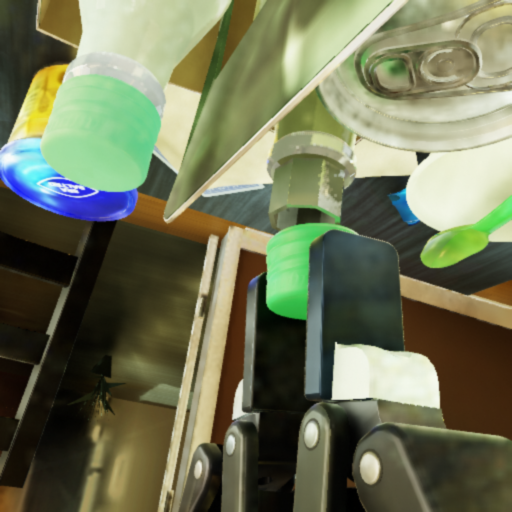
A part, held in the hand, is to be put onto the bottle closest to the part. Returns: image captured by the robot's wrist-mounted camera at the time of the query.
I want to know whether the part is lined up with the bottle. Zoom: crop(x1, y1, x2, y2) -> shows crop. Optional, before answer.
crop(260, 140, 420, 300)
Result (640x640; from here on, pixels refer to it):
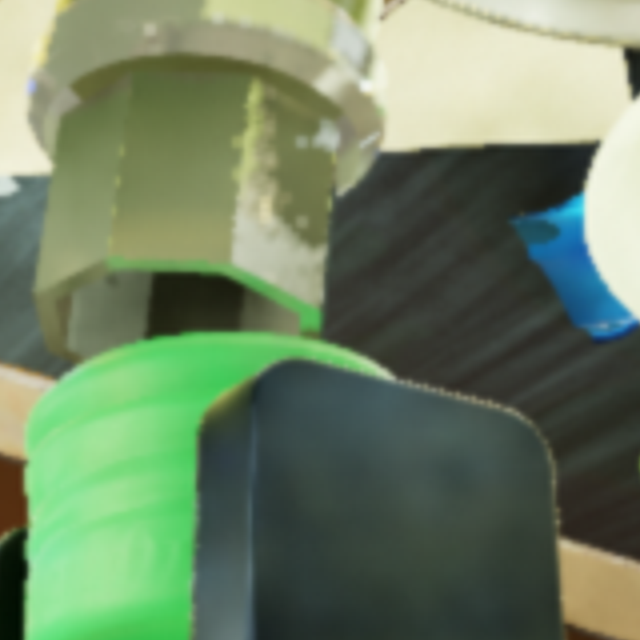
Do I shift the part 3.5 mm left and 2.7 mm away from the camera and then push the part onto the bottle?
No. Tilt the part's back end 6° left and 3° towards the camera, pivoting on its leading end. Then make that move, and guide it straight on.
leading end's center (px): (222, 406)
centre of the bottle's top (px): (178, 331)
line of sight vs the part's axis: 67°
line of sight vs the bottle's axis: 62°
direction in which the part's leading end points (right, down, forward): [0.03, -0.93, 0.37]
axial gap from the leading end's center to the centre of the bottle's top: 6.6 mm
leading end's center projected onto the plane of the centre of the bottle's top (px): (232, 318)
